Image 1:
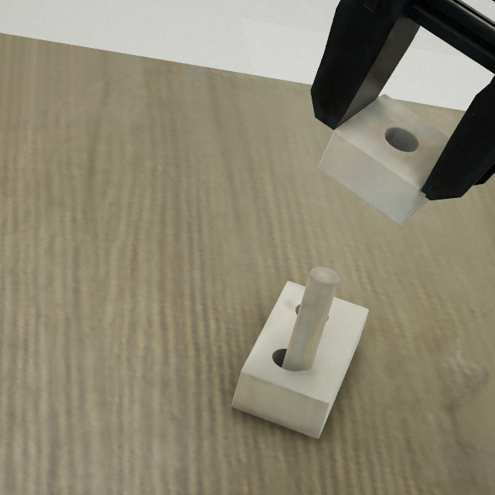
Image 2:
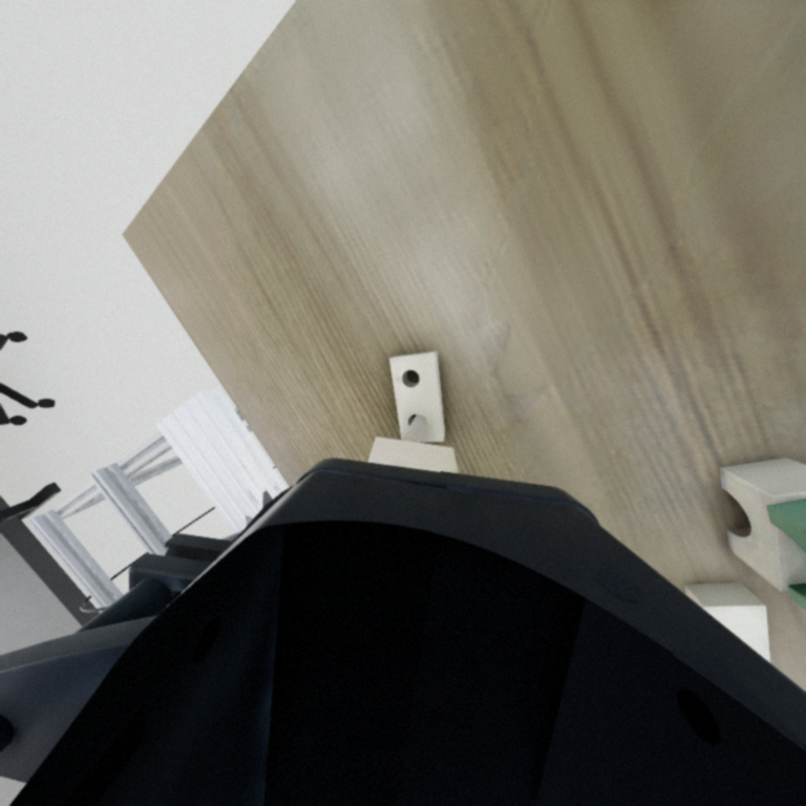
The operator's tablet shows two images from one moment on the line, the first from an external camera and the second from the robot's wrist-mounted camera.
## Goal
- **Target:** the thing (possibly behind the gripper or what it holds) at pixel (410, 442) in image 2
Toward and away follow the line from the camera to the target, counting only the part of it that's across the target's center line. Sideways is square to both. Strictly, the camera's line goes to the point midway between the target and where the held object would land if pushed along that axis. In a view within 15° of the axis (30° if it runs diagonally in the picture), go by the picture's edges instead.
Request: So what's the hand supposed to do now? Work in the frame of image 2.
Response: Tilt the gripped workpiece's rear end 11 degrees left and 5 degrees to the near side, pivoting on its leading end. Move the gripped workpiece 5 mm left and 6 mm to the far side. Then push it straight on.
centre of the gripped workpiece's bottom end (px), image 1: (382, 177)
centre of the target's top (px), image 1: (325, 274)
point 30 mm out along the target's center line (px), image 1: (350, 190)
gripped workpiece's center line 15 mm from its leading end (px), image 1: (401, 139)
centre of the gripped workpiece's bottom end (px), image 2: (410, 471)
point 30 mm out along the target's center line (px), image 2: (396, 471)
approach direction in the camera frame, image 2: [0.23, -0.27, 0.94]
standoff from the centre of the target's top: 36 mm
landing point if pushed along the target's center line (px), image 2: (423, 436)
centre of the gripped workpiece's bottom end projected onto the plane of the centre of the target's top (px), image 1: (350, 277)
